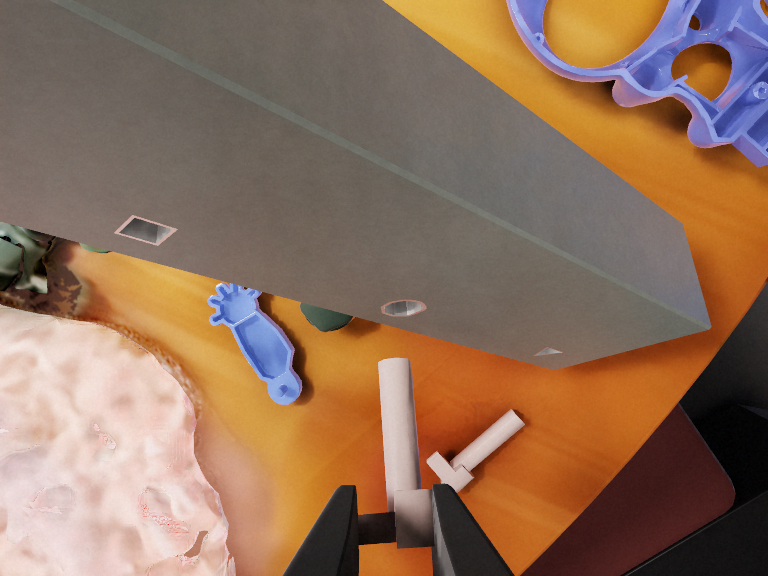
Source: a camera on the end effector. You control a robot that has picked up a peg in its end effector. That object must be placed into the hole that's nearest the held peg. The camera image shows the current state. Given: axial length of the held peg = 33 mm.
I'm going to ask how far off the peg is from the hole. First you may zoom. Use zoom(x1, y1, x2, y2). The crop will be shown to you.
zoom(180, 270, 480, 570)
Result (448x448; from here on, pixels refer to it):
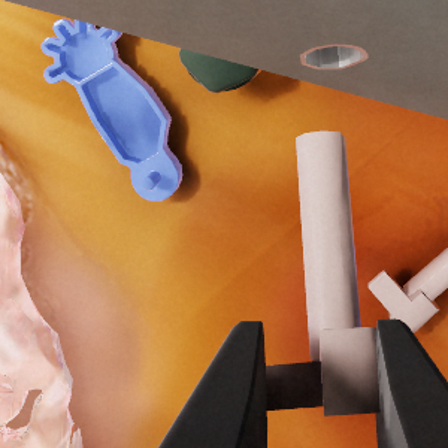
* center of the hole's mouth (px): (333, 57)
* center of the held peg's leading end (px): (320, 137)
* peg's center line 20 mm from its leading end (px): (331, 300)
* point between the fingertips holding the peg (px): (320, 361)
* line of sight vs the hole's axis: 69°
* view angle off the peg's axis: 74°
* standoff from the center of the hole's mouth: 12.2 mm
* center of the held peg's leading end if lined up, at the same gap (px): (339, 144)
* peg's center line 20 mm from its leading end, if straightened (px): (330, 300)
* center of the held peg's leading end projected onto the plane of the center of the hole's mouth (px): (314, 49)

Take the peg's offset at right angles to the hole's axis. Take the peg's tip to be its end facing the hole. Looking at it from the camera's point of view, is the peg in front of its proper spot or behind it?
front

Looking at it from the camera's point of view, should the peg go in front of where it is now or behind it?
behind

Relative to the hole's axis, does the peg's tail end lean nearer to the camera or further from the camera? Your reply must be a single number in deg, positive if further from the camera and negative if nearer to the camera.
0
